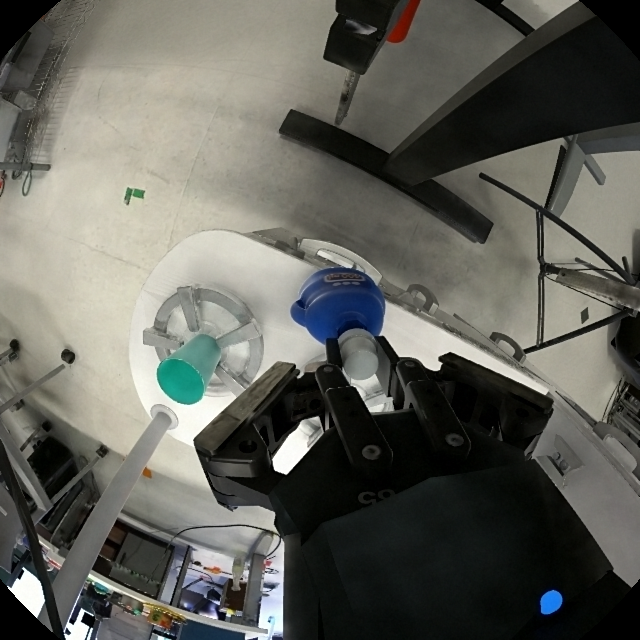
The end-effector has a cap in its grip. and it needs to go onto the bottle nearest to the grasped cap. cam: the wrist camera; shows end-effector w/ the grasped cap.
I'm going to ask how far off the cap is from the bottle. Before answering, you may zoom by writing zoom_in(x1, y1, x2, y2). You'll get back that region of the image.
zoom_in(300, 300, 400, 400)
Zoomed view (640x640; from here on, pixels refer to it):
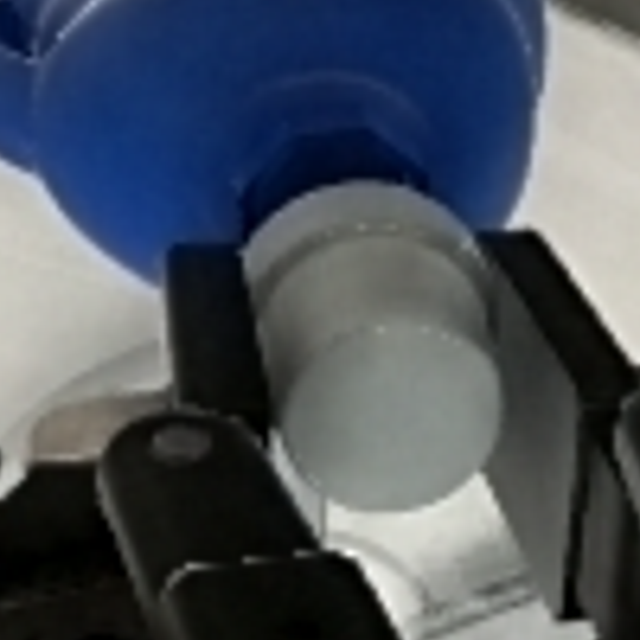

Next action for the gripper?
Shift the cap 0.59 cm towards the camera. Then guide it straight on.
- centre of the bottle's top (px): (337, 220)
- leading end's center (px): (357, 301)
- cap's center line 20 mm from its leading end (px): (386, 401)
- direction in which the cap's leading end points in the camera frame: [-0.01, -0.34, 0.94]
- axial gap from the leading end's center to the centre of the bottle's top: 0.64 cm
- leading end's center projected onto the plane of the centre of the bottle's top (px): (349, 274)
